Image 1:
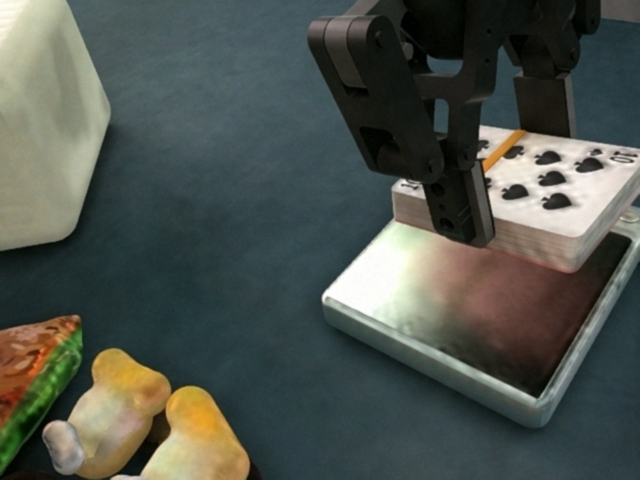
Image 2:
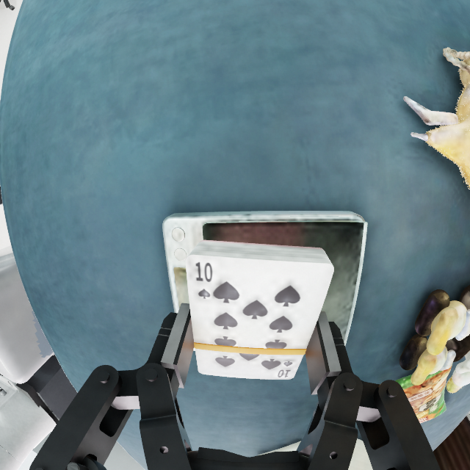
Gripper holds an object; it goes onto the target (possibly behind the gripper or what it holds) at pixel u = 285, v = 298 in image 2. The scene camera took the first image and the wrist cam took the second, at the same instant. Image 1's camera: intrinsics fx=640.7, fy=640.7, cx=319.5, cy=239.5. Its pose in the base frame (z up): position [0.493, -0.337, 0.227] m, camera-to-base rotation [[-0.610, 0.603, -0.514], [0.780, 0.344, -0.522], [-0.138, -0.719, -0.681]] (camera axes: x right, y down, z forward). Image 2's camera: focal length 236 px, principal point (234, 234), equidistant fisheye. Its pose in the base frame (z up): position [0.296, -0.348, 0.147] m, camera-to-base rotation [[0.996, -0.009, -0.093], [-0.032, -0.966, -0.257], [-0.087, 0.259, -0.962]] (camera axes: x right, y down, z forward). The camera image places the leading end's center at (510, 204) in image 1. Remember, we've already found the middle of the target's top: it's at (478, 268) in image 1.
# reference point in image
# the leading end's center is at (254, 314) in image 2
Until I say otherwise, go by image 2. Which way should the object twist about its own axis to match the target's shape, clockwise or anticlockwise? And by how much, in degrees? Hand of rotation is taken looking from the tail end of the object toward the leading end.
5° anticlockwise
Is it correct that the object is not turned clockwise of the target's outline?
No
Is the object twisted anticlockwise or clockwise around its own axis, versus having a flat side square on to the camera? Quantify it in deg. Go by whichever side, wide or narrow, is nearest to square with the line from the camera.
4° clockwise
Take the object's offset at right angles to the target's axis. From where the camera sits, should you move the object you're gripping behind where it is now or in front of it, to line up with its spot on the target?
Behind
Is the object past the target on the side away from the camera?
No
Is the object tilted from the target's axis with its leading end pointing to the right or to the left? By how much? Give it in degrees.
1° right
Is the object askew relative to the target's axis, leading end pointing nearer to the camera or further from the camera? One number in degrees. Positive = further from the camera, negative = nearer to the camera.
-11
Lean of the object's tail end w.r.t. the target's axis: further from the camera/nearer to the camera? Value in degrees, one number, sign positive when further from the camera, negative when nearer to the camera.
11
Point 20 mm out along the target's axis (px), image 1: (479, 234)
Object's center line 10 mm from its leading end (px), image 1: (507, 185)
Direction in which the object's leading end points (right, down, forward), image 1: [0.29, 0.77, 0.57]
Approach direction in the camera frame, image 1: [0.14, 0.72, 0.68]
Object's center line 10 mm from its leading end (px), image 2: (254, 328)
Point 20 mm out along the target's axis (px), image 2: (288, 316)
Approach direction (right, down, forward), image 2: [0.09, -0.26, 0.96]
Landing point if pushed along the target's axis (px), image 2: (255, 292)
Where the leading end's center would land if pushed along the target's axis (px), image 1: (507, 245)
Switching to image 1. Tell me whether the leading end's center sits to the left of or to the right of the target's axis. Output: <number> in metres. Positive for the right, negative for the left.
0.012
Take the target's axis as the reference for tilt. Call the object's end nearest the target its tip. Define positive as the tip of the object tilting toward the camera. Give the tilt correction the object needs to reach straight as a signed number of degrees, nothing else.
-5
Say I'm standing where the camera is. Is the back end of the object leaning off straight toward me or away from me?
Away
